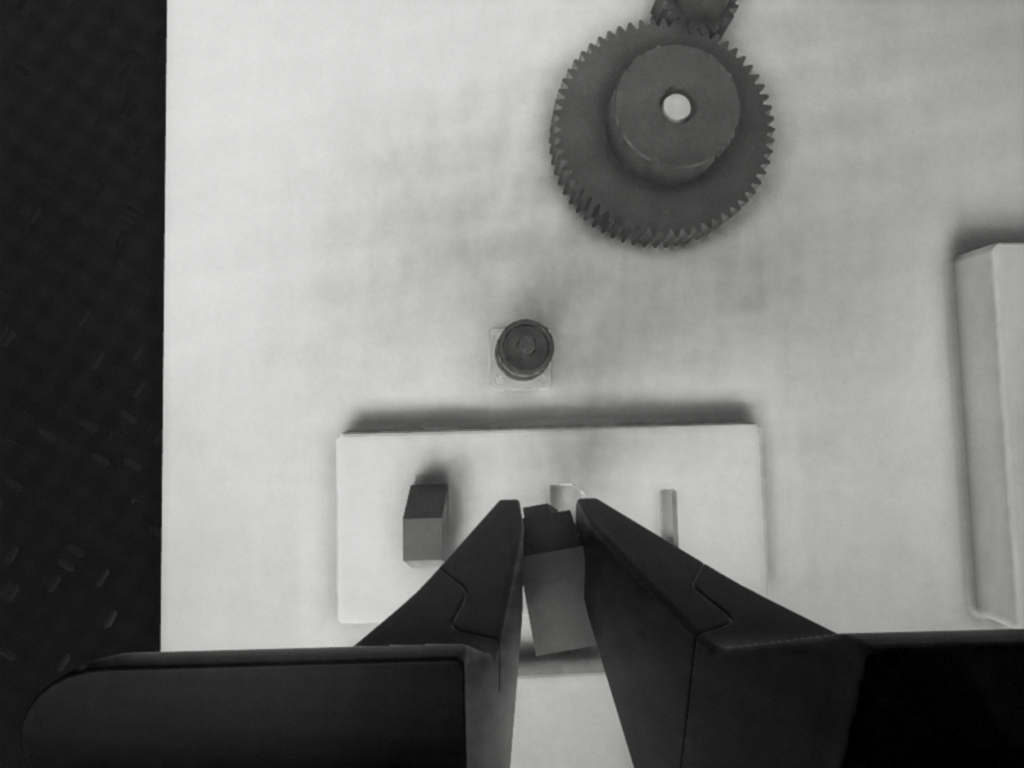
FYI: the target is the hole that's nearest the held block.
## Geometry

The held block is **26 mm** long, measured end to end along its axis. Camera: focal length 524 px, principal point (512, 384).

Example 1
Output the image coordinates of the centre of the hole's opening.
(568, 518)
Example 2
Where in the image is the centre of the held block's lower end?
(544, 537)
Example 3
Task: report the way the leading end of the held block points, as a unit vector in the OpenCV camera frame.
[-0.04, -0.19, 0.98]
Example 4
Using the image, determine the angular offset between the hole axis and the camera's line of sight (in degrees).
14.0 degrees
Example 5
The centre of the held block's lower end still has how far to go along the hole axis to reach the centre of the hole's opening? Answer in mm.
Hard to tell when looking along the axis: probably 14 to 29 mm. A look from the side would settle it.
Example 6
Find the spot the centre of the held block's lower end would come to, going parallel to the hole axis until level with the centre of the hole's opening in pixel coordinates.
(538, 521)
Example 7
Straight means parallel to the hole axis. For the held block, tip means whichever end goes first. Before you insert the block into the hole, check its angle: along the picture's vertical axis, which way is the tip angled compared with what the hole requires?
Up
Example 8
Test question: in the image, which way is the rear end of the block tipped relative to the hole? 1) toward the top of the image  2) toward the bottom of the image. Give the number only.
2
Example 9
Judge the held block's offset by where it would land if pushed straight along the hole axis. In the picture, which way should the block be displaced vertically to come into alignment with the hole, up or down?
Up
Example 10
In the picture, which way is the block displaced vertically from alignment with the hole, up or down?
Down
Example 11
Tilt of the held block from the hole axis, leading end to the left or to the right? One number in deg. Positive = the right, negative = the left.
-0.2
